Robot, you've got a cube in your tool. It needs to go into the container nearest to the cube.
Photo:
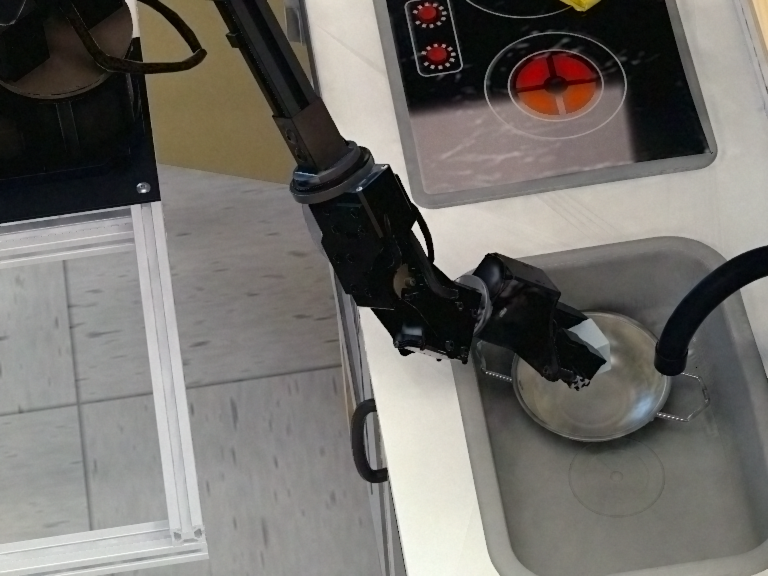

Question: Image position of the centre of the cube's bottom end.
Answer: (586, 364)

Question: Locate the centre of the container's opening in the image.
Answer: (591, 373)

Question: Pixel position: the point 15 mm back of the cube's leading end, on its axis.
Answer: (584, 347)

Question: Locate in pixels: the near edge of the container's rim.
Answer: (589, 435)

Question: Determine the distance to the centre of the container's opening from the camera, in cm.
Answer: 175.1 cm

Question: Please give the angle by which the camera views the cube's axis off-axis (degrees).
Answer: 45

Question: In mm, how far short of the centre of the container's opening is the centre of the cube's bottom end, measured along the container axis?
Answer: 17.6 mm

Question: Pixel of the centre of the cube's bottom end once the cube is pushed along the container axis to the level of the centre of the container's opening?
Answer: (585, 381)

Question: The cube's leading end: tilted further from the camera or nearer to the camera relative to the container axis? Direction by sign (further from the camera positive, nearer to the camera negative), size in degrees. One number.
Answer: -10

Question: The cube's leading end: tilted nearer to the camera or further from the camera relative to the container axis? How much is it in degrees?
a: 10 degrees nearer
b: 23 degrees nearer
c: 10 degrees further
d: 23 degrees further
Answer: a

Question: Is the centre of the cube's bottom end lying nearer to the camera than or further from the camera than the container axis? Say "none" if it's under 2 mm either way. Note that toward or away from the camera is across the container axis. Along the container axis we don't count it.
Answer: nearer

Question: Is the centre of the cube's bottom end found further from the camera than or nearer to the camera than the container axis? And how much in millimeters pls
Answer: 6.0 mm nearer

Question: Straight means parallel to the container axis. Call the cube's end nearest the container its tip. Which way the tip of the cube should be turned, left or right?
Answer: It should be turned to the left.

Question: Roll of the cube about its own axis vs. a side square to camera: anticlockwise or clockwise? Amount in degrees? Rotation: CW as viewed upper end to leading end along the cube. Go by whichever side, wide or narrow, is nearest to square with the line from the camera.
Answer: 24 degrees anticlockwise
